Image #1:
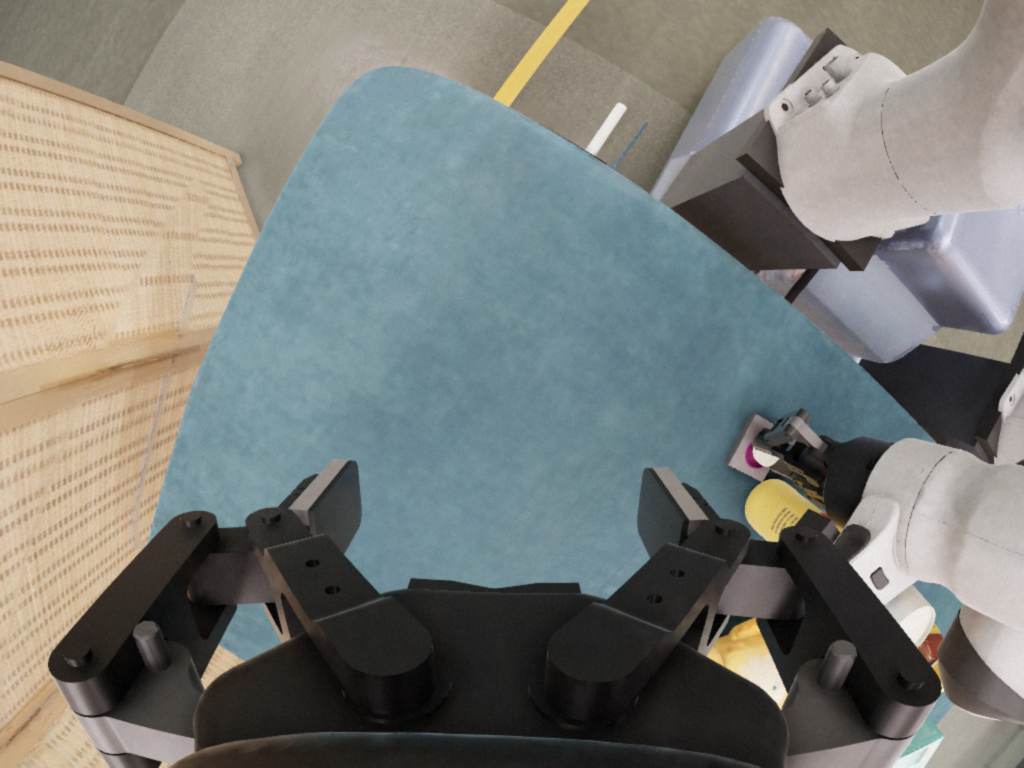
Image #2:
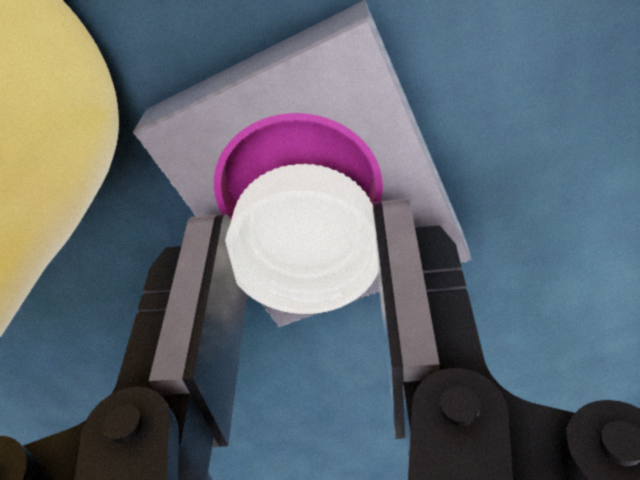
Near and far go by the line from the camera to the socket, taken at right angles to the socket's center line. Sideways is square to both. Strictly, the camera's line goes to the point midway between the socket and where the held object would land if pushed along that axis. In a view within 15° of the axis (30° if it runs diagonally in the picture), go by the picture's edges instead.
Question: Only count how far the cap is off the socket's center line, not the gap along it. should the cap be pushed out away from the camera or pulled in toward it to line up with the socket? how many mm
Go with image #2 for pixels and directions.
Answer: pulled in toward the camera, 6.6 mm

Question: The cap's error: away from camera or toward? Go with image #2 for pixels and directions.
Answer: Away from the camera.

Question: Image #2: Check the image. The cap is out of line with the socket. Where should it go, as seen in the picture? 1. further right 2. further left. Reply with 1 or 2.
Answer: 2

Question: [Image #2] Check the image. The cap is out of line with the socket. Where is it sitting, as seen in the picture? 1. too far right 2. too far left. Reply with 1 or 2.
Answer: 1
